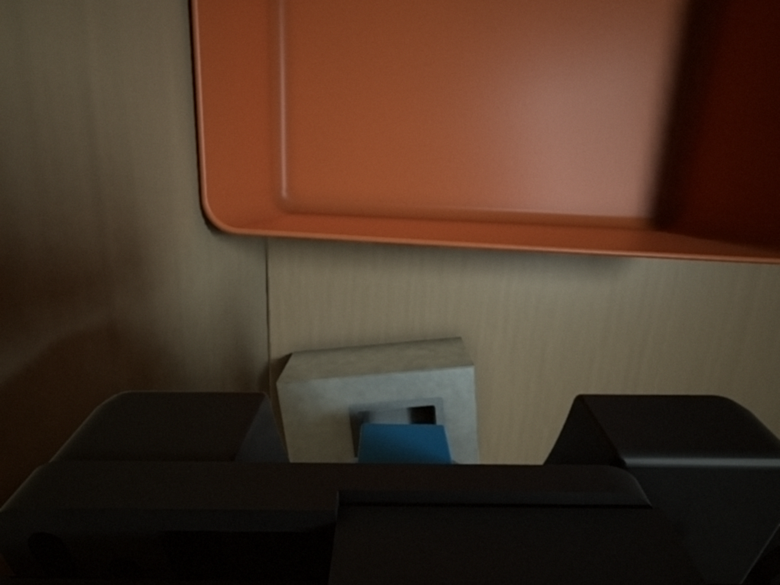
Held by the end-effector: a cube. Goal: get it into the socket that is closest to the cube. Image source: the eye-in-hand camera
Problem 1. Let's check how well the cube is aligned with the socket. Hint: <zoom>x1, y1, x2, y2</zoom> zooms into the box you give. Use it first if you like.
<zoom>300, 330, 490, 520</zoom>
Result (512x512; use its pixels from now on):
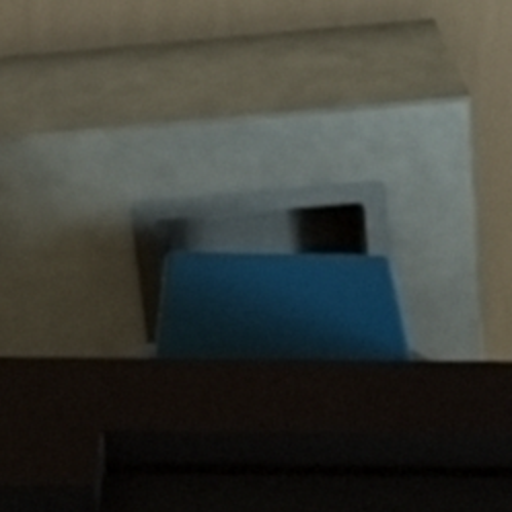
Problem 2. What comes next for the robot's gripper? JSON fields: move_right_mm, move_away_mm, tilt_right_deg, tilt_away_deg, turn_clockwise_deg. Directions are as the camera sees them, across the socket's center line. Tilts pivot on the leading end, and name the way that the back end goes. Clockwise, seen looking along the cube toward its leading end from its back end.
{"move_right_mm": -0.8, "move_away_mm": 9.2, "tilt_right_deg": 0, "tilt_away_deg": -1, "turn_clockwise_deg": -7}
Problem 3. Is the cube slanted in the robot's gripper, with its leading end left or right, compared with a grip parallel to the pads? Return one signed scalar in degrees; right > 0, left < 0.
-1
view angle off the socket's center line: 33 degrees
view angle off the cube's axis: 36 degrees
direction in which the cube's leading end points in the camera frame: [0.00, -0.25, 0.97]
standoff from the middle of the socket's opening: 24.4 mm
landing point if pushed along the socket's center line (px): (270, 251)
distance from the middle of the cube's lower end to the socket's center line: 9.2 mm
